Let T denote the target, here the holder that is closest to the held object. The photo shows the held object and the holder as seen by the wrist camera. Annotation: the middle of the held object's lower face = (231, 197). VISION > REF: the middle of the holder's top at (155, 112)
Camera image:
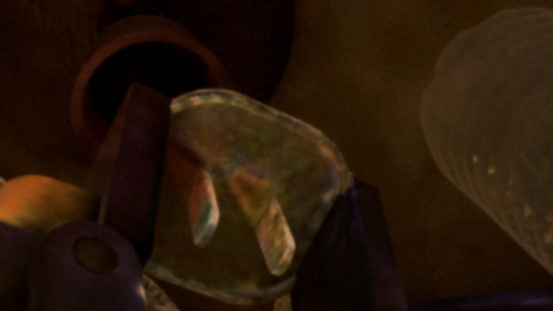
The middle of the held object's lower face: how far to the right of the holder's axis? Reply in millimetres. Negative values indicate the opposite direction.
8
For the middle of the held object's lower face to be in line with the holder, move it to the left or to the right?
left
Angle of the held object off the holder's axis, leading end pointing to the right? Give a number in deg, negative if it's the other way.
2.0
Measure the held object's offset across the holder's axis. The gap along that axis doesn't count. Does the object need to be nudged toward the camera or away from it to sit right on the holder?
Toward it
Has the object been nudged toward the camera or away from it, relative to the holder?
Away from it
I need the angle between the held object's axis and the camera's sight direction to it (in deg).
24.6
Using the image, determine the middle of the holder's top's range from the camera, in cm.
13.9 cm
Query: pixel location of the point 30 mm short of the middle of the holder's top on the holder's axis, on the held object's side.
(169, 176)
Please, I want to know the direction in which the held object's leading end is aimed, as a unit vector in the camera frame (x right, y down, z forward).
[-0.17, -0.39, 0.91]
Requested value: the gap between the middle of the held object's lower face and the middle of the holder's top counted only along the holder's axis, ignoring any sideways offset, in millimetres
16
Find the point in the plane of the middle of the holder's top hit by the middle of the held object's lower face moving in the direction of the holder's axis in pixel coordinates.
(217, 163)
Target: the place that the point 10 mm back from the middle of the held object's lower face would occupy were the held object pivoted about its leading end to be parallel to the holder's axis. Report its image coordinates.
(241, 223)
